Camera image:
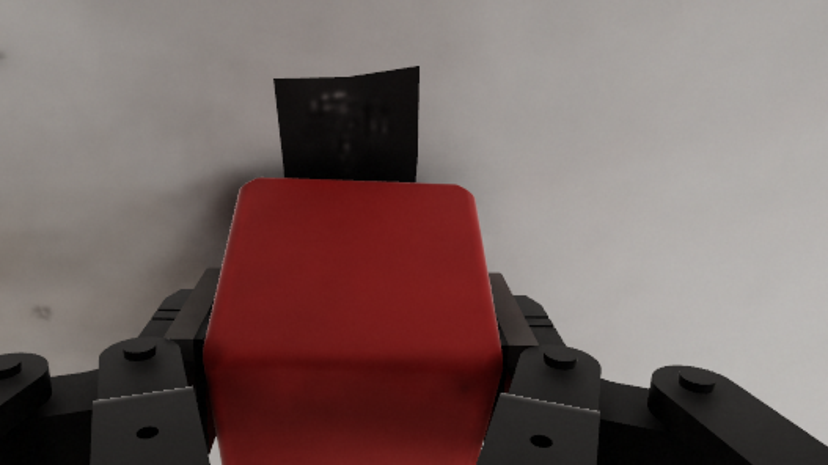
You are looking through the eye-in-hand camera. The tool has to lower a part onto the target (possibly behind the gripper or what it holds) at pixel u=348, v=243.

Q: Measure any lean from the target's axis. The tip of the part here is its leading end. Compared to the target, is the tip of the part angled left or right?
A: Right.
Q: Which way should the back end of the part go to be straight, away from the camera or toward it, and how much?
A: Toward the camera, 3 degrees.
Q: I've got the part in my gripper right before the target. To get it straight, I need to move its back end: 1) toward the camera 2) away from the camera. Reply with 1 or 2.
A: 1
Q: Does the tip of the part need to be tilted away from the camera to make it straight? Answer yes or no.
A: yes
